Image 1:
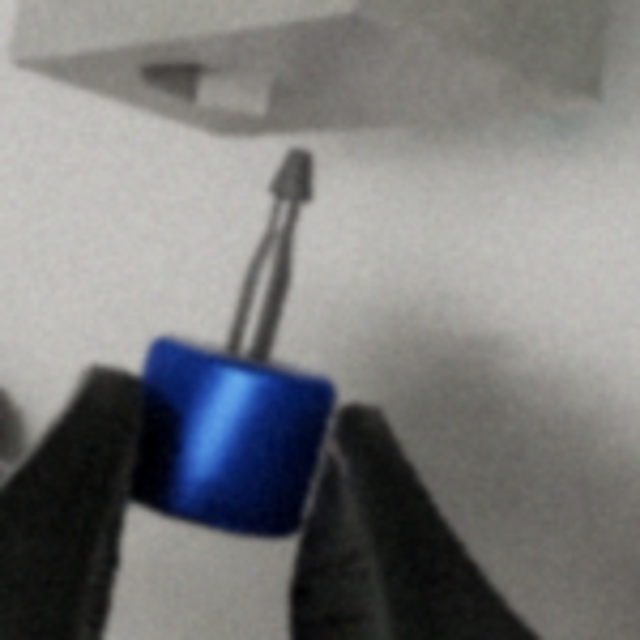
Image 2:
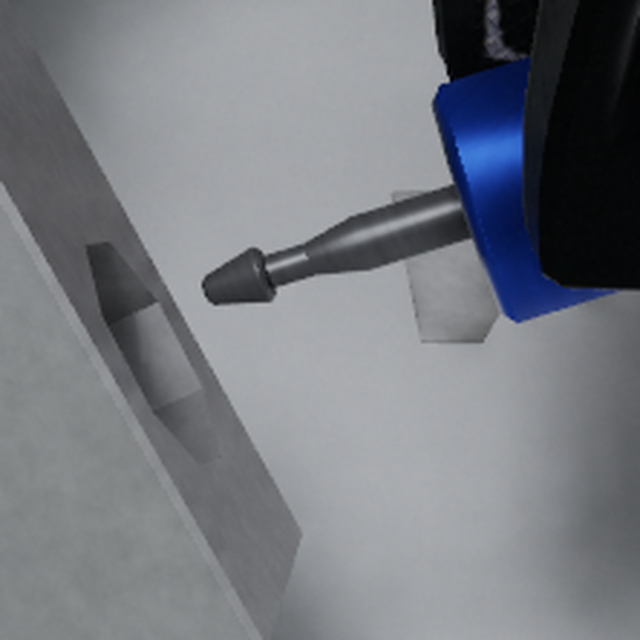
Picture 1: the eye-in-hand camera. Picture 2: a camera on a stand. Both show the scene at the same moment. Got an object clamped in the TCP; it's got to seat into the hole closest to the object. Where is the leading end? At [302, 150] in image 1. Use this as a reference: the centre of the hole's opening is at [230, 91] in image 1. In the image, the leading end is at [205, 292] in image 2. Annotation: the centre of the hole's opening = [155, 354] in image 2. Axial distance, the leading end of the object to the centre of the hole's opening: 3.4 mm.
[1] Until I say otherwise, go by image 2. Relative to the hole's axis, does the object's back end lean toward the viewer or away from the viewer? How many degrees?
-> away, 1 deg
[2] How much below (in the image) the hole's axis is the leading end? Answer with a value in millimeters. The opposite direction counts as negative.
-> -2
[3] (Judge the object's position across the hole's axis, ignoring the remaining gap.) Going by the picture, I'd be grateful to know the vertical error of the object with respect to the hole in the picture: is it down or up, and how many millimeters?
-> Up, 2 mm
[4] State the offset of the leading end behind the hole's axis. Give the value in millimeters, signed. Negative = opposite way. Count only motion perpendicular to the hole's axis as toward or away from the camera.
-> 8
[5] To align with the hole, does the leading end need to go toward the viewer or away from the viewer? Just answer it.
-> toward
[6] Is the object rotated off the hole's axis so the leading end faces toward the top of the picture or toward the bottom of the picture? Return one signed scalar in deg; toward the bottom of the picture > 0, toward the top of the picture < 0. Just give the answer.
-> -8
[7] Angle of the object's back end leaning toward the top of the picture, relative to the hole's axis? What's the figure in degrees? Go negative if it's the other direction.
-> -8
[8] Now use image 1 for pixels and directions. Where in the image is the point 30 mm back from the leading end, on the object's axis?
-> [216, 466]
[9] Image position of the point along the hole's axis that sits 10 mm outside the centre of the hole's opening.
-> [209, 199]
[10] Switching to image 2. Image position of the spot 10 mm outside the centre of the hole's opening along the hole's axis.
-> [289, 291]
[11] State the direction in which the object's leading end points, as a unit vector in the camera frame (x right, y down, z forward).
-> [-0.95, 0.30, -0.02]
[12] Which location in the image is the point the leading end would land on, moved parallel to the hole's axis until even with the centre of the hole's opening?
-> [162, 312]
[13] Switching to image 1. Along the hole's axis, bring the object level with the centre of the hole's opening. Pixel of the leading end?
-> [308, 114]
